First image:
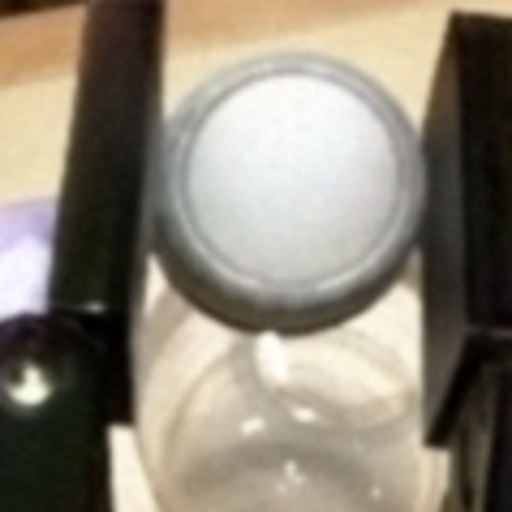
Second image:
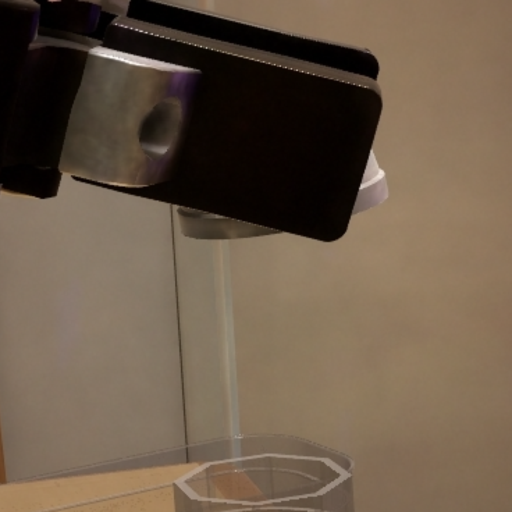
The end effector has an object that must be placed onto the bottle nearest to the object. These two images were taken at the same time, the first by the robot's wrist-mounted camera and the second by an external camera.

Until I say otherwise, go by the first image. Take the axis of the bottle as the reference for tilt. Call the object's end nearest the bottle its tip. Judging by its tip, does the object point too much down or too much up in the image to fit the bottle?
up
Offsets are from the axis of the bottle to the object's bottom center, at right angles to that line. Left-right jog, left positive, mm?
-10.0 mm
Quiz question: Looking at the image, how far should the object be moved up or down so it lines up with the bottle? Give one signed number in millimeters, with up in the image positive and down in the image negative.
-5.4 mm
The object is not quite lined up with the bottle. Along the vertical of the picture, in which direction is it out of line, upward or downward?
Upward
